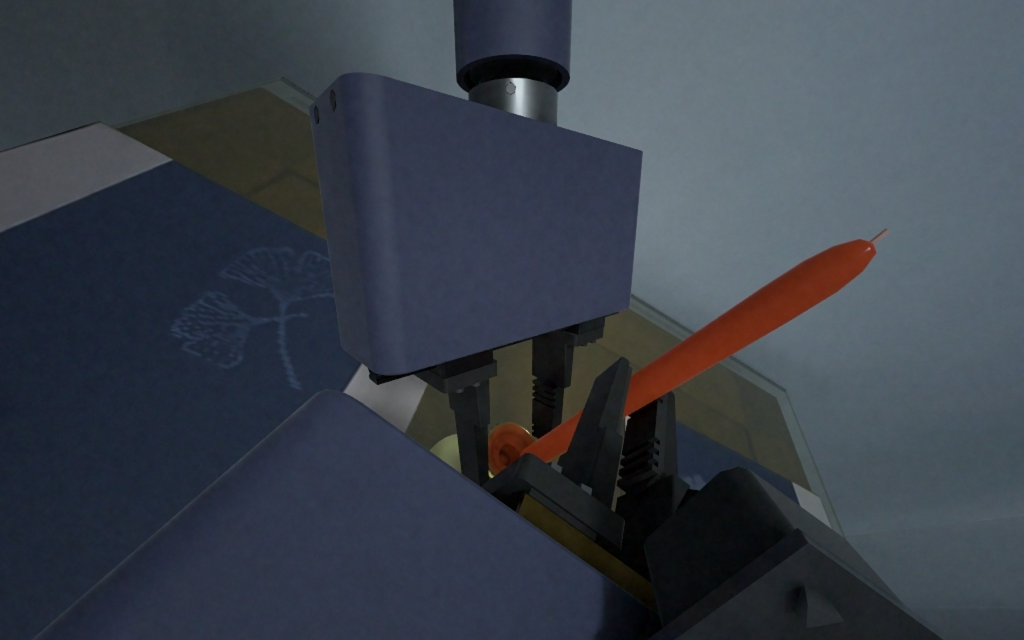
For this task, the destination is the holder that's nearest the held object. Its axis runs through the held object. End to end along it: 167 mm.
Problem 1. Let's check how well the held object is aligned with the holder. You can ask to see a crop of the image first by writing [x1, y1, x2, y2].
[470, 410, 600, 540]
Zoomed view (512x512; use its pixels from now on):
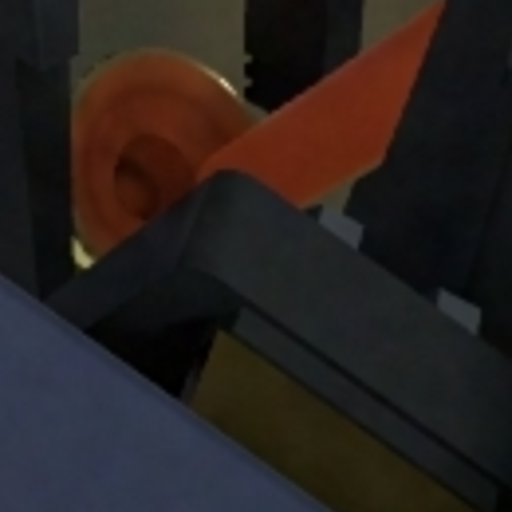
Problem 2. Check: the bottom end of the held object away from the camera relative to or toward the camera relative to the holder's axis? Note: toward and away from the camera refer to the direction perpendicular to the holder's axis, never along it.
away
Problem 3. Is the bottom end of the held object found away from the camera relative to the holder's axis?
yes
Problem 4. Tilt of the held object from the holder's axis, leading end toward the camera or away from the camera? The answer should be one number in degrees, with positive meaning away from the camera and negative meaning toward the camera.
2.2
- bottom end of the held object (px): [230, 195]
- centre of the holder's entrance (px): [171, 168]
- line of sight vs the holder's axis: 32.8°
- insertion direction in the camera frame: [-0.46, 0.56, 0.69]
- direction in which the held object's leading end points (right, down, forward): [-0.42, 0.57, 0.70]
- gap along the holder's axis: 1 mm
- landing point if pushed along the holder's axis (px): [226, 198]
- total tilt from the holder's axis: 2.7°
